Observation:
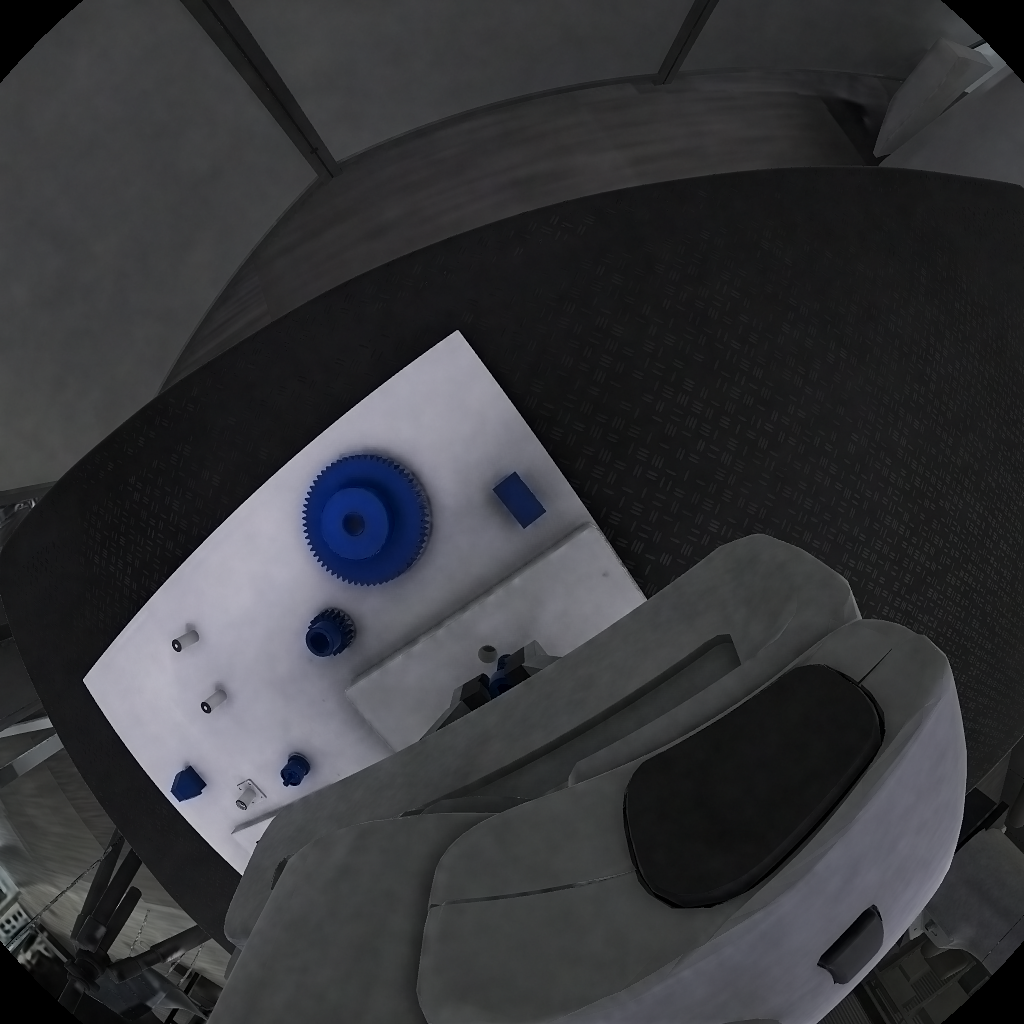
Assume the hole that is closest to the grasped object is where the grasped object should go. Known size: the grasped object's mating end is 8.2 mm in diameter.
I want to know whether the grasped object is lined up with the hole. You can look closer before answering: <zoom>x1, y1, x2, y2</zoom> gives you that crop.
<zoom>460, 620, 570, 730</zoom>
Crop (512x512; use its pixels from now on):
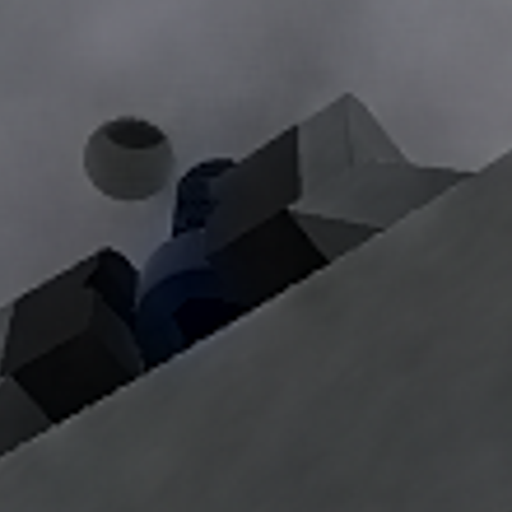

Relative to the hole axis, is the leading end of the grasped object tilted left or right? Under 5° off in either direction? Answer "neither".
neither

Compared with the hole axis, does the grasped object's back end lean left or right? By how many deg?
Left, 1°

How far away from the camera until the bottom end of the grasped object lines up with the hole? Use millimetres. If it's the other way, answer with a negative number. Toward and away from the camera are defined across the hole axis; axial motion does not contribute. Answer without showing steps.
2.0

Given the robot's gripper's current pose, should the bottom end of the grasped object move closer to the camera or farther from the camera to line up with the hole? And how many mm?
Farther, 2.0 mm
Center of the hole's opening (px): [128, 160]
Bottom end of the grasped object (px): [219, 195]
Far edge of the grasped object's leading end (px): [215, 233]
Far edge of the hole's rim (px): [124, 200]
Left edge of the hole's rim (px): [84, 155]
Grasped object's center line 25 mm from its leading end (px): [209, 317]
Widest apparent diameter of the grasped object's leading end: 86 px
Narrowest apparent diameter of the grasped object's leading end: 76 px
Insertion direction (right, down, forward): [0.01, -0.09, 1.00]
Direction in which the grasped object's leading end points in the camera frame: [0.02, -0.11, 0.99]
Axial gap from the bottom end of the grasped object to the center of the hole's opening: 10.8 mm
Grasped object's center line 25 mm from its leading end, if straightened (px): [213, 312]
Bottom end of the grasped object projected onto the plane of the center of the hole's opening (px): [221, 152]
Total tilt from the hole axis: 1°
